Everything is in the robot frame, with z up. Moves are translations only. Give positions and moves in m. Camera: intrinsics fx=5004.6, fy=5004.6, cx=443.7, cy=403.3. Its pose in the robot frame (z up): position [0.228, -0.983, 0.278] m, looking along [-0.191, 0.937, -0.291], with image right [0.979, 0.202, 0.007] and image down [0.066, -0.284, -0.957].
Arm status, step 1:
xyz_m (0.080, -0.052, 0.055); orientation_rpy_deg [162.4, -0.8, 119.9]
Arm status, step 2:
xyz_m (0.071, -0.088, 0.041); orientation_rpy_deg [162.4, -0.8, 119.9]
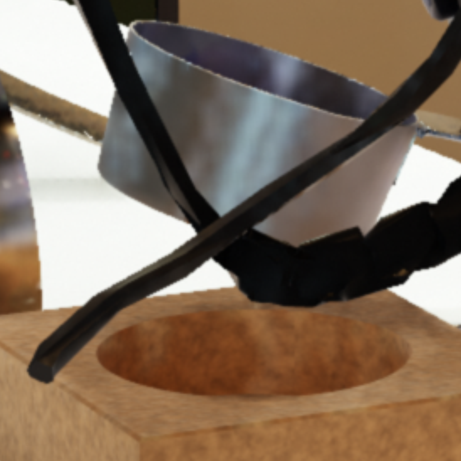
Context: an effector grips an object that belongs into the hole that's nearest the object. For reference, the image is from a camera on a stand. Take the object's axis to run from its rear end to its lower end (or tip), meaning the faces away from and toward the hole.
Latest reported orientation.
[162.4, -0.8, 119.9]

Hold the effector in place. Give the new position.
(0.071, -0.088, 0.041)
